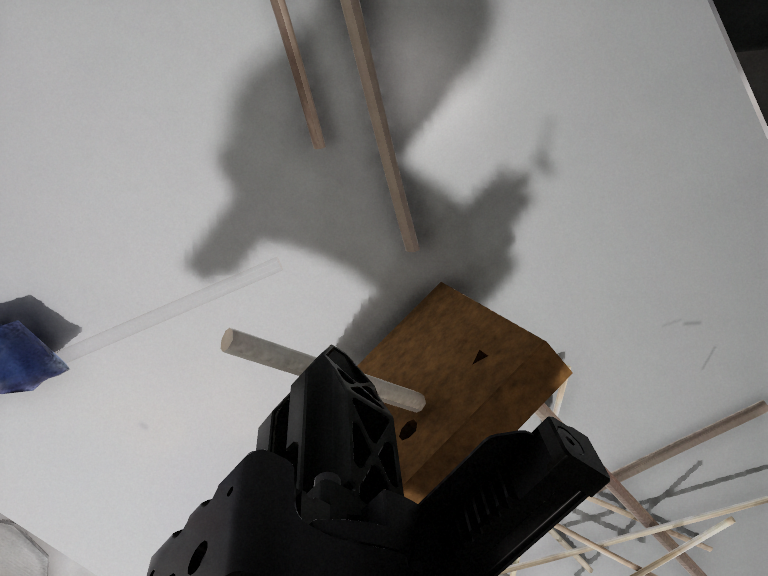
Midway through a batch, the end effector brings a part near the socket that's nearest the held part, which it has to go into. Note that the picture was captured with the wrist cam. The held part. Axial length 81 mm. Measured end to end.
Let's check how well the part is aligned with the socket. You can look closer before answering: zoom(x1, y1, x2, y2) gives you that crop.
zoom(320, 340, 480, 500)
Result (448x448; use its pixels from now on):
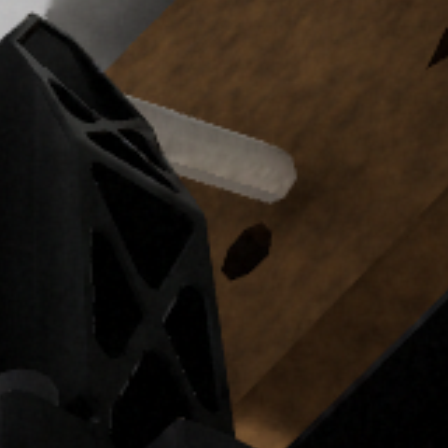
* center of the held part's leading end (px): (276, 175)
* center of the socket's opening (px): (247, 251)
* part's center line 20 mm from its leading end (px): (167, 140)
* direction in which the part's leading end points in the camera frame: [0.69, 0.33, 0.65]
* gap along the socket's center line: 1.9 mm
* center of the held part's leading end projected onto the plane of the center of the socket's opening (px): (285, 184)
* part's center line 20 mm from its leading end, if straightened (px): (176, 78)
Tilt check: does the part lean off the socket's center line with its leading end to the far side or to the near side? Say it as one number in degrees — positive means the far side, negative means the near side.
+18
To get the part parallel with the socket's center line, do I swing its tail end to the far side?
yes
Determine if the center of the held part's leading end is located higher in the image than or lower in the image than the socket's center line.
higher
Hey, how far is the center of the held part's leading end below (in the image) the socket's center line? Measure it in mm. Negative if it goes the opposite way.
-9.4
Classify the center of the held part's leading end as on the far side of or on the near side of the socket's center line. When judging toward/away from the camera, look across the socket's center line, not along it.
far side
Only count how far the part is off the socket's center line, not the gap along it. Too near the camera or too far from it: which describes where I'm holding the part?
Too far from it.
